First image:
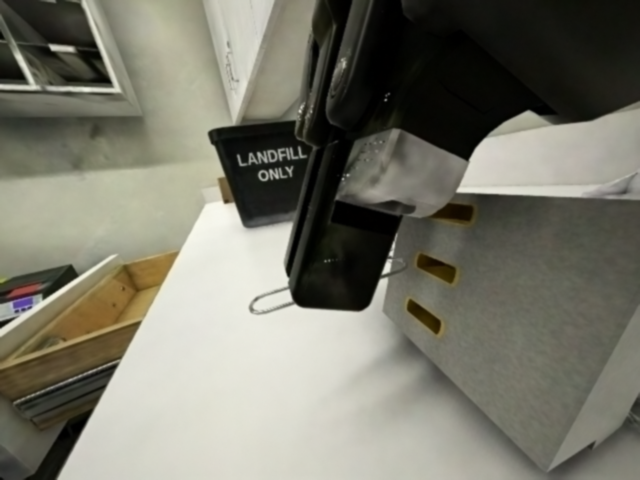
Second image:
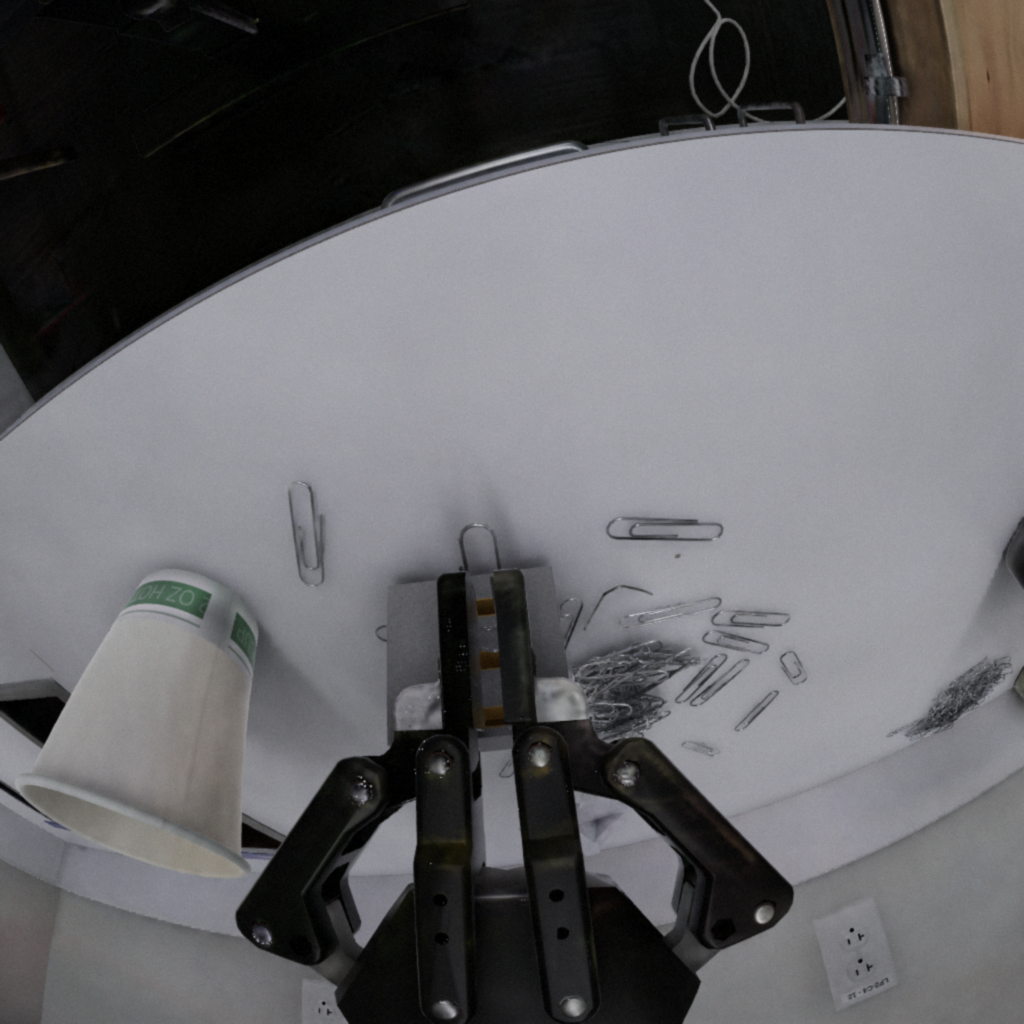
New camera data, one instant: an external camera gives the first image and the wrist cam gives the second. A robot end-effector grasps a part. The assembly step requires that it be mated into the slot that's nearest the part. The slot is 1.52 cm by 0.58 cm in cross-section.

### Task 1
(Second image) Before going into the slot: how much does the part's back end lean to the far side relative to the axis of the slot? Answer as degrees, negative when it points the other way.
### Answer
15
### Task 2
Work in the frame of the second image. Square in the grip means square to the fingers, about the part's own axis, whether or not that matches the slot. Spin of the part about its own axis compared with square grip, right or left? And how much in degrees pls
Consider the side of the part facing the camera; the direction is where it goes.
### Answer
Right, 1 degree
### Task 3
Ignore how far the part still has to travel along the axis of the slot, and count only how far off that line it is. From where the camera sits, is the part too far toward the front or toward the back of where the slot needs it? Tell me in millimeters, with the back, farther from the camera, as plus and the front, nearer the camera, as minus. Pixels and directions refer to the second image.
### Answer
-2.7 mm
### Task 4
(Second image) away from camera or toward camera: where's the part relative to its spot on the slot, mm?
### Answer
toward camera, 2.7 mm
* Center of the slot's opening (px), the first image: (434, 267)
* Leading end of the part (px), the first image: (404, 260)
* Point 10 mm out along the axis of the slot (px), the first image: (411, 268)
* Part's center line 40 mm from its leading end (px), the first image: (282, 298)
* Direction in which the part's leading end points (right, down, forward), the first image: [0.94, -0.24, 0.23]
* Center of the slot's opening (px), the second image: (497, 658)
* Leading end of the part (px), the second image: (496, 651)
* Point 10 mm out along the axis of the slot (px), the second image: (494, 647)
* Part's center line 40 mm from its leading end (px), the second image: (477, 552)
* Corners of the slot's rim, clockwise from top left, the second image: (473, 653), (520, 647), (522, 664), (474, 670)
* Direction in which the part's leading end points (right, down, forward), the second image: [0.09, 0.78, 0.62]
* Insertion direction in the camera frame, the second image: [0.08, 0.59, 0.80]
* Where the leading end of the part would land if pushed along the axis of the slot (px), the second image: (500, 666)
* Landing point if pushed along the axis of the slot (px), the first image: (434, 259)
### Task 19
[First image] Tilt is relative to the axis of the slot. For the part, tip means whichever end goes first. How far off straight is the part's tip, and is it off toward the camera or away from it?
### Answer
7°, toward the camera
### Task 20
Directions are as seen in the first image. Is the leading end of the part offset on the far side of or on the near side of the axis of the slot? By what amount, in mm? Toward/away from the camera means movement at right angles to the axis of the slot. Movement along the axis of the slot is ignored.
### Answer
Near side, 0.5 mm
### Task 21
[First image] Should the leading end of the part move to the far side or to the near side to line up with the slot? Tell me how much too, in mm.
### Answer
Far side, 0.5 mm
